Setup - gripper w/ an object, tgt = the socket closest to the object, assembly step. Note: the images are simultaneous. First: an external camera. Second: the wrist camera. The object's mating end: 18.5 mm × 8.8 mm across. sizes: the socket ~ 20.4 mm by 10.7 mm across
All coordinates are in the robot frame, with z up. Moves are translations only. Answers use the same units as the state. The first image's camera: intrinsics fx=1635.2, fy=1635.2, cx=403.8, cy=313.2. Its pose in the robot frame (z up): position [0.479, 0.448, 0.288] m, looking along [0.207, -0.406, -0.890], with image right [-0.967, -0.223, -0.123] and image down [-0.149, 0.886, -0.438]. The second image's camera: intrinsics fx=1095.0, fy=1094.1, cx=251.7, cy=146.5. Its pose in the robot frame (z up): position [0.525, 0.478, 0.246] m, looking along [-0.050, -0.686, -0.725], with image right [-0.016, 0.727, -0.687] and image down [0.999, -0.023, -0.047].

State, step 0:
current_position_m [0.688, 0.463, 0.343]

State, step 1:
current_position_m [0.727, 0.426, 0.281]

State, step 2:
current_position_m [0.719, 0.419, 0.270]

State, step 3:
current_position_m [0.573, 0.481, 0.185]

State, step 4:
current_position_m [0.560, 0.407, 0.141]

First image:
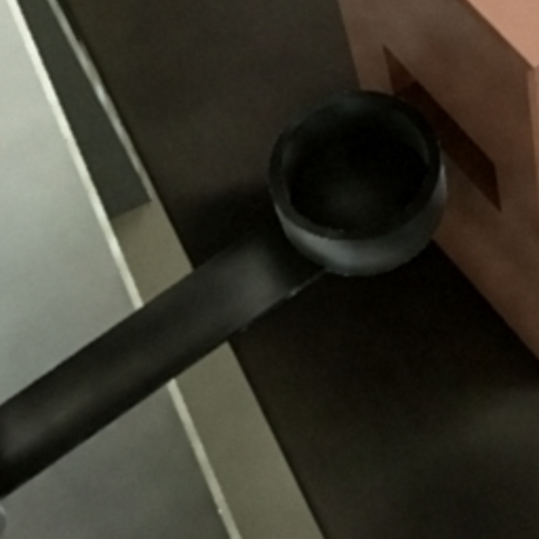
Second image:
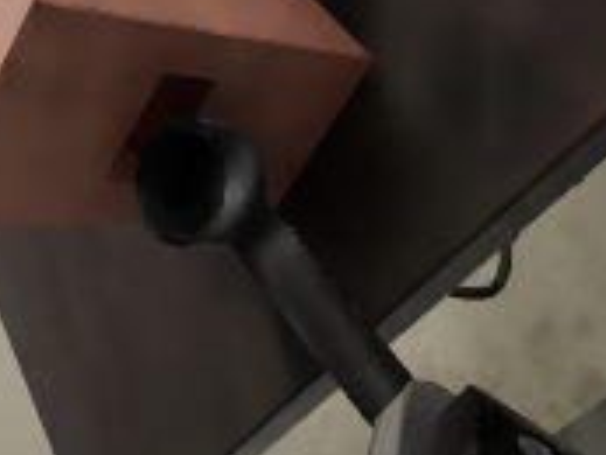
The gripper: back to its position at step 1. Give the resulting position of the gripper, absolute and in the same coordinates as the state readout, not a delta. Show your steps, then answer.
Now at [0.560, 0.407, 0.141]
Move by [0.167, 0.019, 0.140]
x: 0.560 + 0.167 = 0.727
y: 0.407 + 0.019 = 0.426
z: 0.141 + 0.140 = 0.281
=> [0.727, 0.426, 0.281]
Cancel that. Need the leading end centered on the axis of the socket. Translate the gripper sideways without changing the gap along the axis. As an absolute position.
[0.559, 0.408, 0.142]
